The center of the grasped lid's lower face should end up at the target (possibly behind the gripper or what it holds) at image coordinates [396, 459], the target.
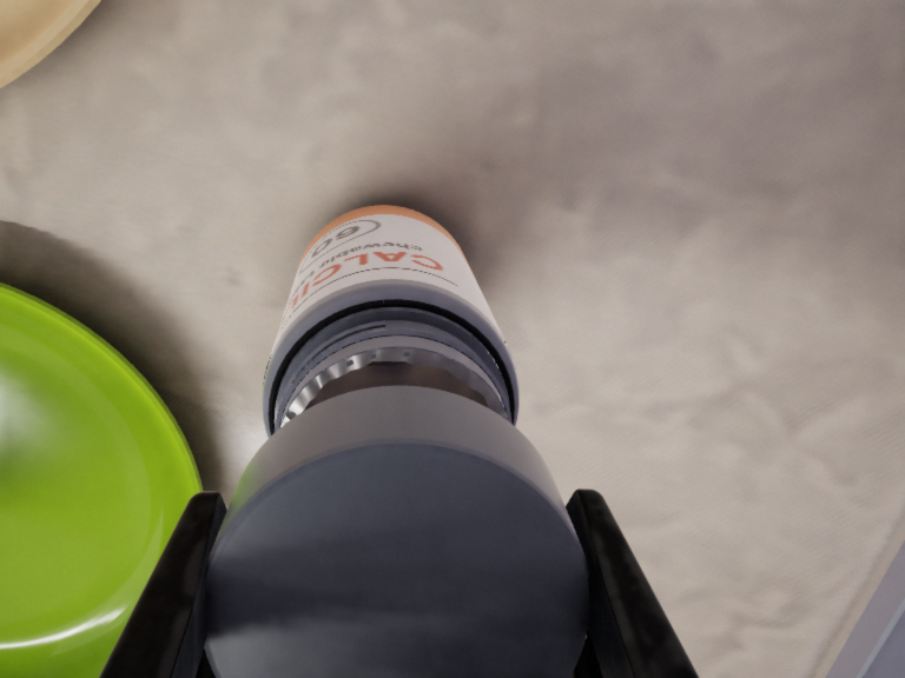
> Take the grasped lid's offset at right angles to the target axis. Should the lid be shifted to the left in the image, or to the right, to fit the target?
It should be shifted to the right.
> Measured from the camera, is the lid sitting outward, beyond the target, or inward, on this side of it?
Outward
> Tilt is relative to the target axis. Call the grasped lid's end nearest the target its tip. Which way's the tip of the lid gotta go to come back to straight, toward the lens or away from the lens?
Toward
